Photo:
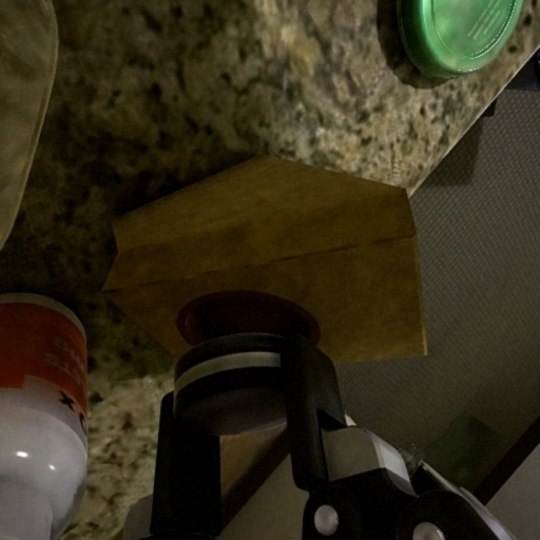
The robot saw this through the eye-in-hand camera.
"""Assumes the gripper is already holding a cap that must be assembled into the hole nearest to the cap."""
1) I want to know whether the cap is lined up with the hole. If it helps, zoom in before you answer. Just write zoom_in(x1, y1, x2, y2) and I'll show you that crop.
zoom_in(140, 220, 420, 500)
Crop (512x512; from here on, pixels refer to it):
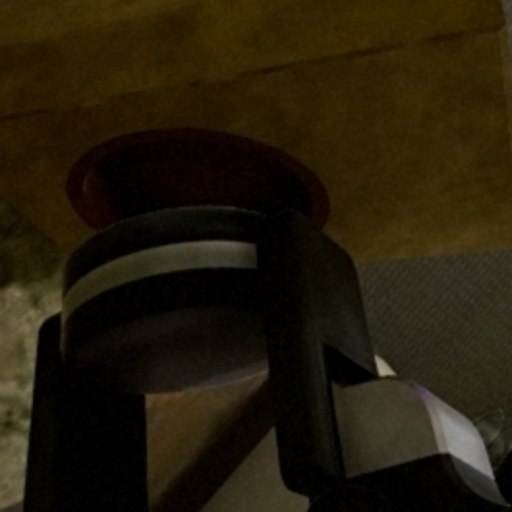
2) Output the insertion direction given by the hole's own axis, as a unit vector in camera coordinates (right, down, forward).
[0.06, -0.77, 0.63]
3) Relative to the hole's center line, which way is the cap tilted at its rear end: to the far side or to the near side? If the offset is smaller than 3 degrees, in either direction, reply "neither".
neither
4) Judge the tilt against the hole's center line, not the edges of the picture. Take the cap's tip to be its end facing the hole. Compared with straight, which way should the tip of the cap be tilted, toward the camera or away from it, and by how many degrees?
Toward the camera, 2°
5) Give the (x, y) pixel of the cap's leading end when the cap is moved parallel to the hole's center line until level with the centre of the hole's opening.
(191, 200)
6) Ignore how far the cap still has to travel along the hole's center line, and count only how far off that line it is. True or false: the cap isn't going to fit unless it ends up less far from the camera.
False
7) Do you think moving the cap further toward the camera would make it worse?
Yes
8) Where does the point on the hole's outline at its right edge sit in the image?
(311, 218)
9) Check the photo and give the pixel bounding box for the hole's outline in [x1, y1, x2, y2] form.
[83, 139, 313, 258]
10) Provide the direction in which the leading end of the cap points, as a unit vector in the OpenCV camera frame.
[-0.14, -0.76, 0.63]
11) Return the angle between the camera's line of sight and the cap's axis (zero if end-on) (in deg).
64 degrees
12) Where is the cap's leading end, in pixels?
(183, 266)
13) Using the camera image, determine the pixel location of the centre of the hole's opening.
(197, 206)
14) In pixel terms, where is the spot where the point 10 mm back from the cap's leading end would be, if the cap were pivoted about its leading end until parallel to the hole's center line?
(176, 324)
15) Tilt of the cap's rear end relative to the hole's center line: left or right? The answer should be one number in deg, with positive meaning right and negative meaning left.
12
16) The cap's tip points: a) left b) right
a
